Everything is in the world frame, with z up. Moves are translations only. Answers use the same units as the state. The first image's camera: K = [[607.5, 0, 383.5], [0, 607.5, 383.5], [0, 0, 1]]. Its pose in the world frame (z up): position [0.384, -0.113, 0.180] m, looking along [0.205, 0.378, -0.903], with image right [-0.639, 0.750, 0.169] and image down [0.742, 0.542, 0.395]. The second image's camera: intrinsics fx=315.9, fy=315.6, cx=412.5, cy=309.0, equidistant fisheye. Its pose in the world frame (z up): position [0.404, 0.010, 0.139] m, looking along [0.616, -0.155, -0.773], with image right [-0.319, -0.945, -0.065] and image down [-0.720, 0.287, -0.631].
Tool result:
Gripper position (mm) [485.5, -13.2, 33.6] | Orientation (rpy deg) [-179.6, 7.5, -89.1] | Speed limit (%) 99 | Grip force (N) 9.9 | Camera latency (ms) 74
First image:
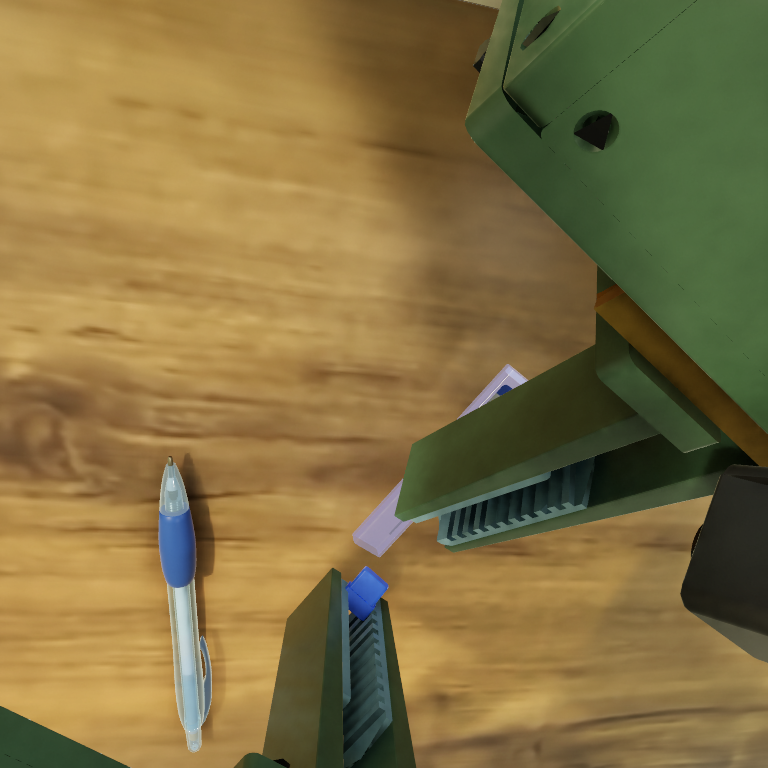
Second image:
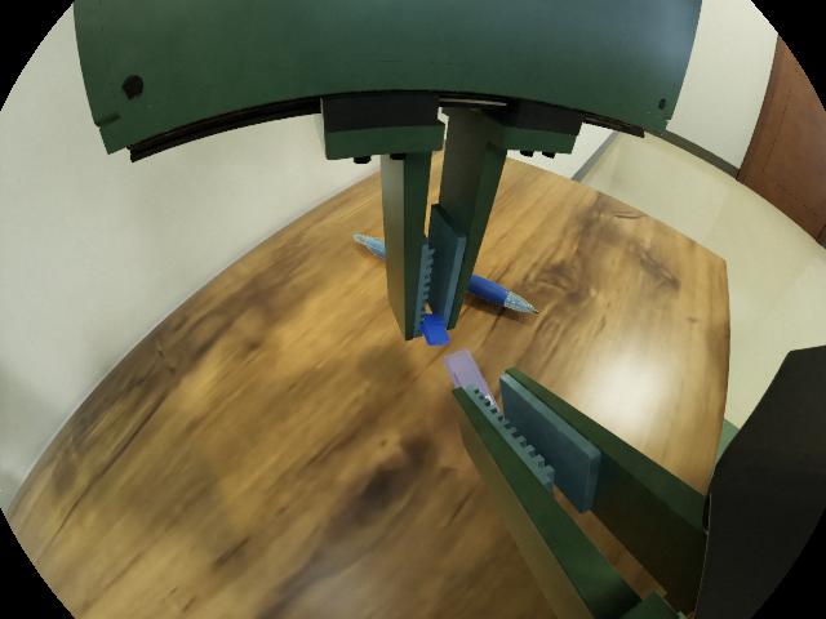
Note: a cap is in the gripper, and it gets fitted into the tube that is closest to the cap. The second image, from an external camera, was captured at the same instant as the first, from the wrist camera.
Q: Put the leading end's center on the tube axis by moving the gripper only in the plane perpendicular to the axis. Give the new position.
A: [485.5, -18.9, 26.3]
